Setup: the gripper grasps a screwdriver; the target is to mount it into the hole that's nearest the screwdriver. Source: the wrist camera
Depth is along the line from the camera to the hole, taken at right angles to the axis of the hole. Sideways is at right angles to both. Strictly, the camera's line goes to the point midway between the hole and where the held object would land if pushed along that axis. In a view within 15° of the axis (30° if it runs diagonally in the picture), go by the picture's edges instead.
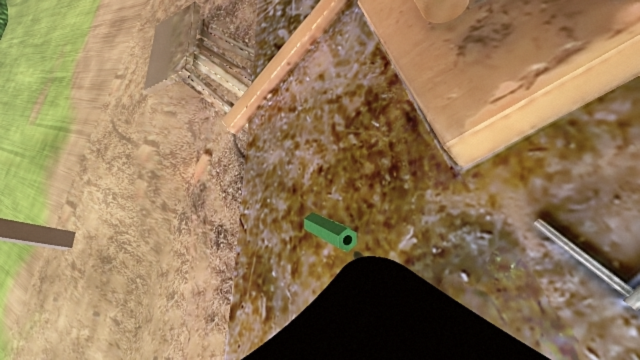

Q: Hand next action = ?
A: Swing the screwdriver's rear end 8° toward the top of the picture and 20° away from the viewer, pivoting on its leading end. Shift the screwdriver 4 mm toward the top of the picture and 3 mm toward the viewer. Then push it straight in.

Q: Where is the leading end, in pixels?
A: (354, 252)

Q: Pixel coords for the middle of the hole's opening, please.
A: (347, 240)

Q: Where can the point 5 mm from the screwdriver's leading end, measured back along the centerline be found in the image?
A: (356, 254)

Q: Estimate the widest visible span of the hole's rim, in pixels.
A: 11 px

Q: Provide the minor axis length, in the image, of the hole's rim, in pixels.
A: 9 px

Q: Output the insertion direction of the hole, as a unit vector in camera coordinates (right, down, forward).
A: [-0.46, -0.13, 0.88]

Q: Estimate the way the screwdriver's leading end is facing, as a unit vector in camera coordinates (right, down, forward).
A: [-0.11, -0.10, 0.99]

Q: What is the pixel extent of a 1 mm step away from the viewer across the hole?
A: 1.4

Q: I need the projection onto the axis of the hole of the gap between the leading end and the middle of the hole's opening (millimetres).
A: 7 mm

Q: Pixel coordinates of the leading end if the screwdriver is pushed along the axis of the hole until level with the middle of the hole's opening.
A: (348, 248)

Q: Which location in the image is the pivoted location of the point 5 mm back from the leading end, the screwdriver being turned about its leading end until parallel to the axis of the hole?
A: (359, 254)
